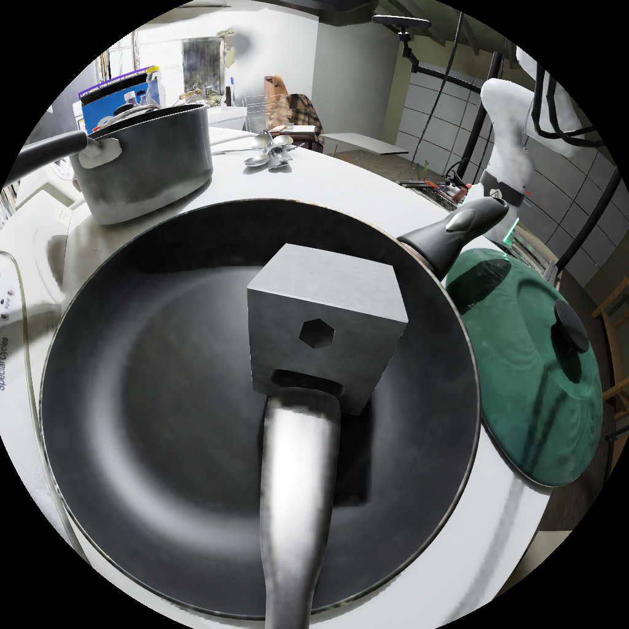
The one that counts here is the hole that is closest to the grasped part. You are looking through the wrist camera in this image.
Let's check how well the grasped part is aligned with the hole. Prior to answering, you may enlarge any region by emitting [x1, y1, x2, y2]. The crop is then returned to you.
[120, 290, 430, 600]
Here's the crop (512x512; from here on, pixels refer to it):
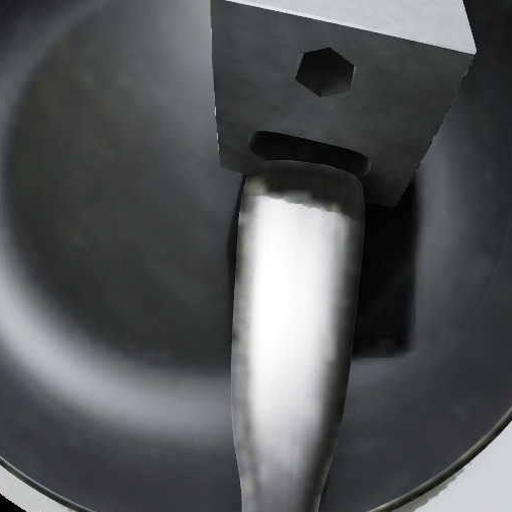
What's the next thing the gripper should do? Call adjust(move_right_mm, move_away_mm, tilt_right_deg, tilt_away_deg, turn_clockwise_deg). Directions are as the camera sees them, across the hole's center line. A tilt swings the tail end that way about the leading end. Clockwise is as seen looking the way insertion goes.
adjust(-0.1, -2.3, -7, 6, 0)
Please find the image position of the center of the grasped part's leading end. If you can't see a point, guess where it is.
(306,166)
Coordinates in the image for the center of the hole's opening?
(308,156)
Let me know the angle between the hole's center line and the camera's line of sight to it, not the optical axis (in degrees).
53°
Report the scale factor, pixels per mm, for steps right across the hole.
5.0
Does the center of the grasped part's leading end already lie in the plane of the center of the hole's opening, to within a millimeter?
Yes
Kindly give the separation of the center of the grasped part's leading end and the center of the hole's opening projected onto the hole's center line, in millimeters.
0.8 mm
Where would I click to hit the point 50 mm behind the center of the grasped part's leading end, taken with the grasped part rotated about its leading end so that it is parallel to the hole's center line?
(239,418)
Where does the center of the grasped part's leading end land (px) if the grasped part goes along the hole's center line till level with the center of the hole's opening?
(307,163)
